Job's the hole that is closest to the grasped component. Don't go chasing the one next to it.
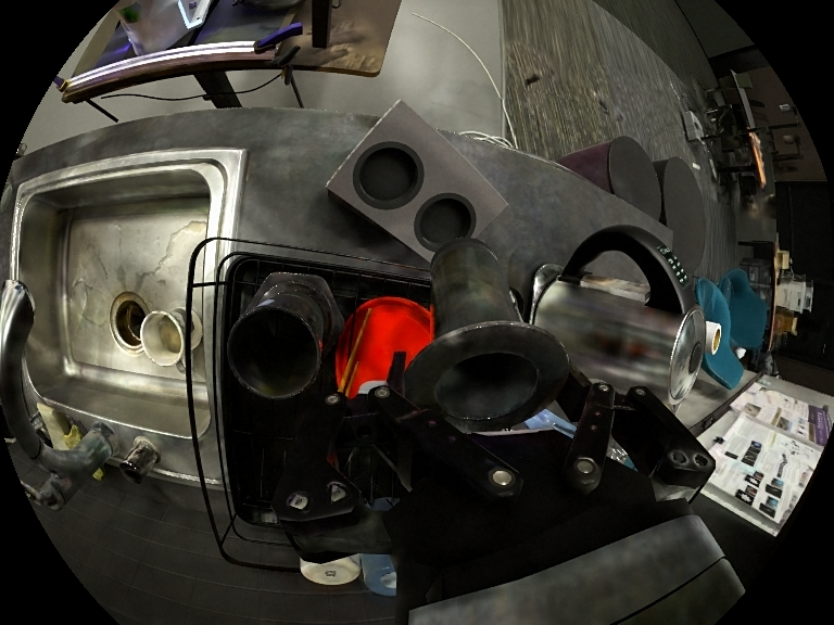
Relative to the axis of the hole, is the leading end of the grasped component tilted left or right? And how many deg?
Right, 13°

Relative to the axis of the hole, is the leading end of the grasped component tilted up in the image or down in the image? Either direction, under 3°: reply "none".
none

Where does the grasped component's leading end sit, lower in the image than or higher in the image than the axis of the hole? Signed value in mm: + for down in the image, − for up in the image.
6.9

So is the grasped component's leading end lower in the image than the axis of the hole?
Yes

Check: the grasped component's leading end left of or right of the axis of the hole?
Left

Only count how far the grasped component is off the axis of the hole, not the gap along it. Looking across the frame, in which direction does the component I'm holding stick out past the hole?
To the left.

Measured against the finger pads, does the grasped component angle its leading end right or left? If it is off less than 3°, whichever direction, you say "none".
none

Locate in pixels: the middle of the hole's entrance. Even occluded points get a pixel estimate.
(445, 223)

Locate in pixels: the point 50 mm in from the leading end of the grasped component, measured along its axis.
(472, 304)

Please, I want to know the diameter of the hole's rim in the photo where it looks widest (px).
53 px

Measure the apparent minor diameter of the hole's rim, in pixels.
47 px

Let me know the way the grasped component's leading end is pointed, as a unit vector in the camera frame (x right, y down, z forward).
[0.03, -0.59, 0.80]

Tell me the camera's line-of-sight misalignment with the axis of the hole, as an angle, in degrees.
26°

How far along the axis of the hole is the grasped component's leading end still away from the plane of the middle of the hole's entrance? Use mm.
Unclear from this far: about 67 to 99 mm. A closer look would help.

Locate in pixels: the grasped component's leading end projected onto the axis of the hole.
(475, 259)

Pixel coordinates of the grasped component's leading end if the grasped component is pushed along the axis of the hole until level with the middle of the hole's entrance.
(437, 230)

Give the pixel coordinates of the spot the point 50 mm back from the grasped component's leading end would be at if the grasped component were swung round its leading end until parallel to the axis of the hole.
(488, 304)
